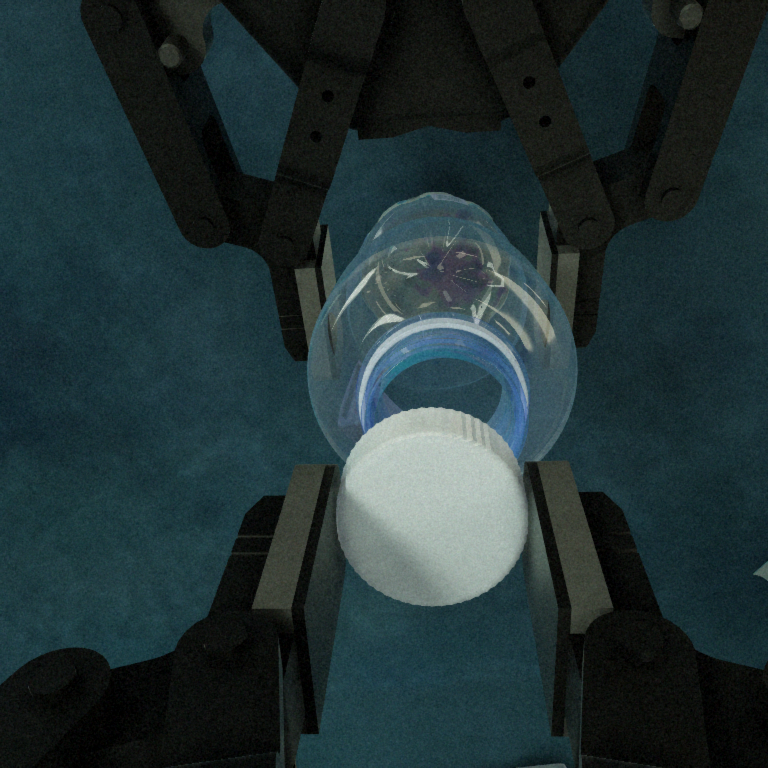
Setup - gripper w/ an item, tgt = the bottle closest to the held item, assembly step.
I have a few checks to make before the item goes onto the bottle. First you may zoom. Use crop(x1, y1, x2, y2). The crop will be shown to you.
crop(230, 250, 670, 690)
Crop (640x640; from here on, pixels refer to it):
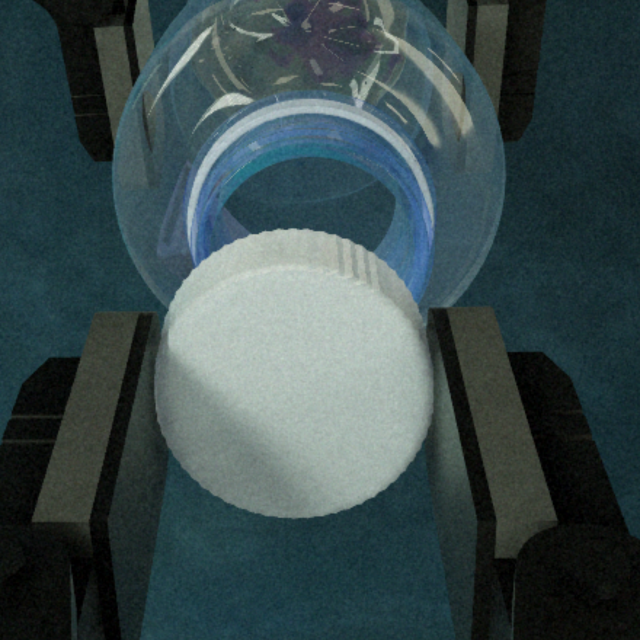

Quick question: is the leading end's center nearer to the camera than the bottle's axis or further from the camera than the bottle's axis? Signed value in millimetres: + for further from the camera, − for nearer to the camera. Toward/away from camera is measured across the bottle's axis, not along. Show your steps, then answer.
Leading end at x=293, y=353, bottle at x=311, y=256
Gap along the axis ≈ 2.3 mm
Pushed straight on, it lands at x=292, y=345
Its miss has a component of 88.1 px further from the camera
Scale that way ≈ 7.82 px/mm
Offset = 88.1 / 7.82 = 11.3 mm
Final answer: 11.3

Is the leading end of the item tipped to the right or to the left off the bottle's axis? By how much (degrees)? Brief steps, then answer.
Leading end at x=293, y=353
10 mm back along its center line: x=293, y=392
If it were straight, that would be at x=293, y=390
The difference has a component of 0.4 px to the left
At about 9.04 px/mm, that's 0.4 / 9.04 = 0.0 mm
Its tail end leans asin(0.0 / 10) = 0° that way
Final answer: 0°

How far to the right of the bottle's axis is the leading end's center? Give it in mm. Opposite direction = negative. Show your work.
Leading end at x=293, y=353, bottle at x=311, y=256
Gap along the axis ≈ 2.3 mm
Pushed straight on, it lands at x=292, y=345
Its miss has a component of 22.3 px to the left
Scale that way ≈ 8.41 px/mm
Offset = 22.3 / 8.41 = 2.7 mm
Final answer: -2.7
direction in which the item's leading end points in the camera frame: [0.05, -0.30, 0.95]
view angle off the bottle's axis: 20°
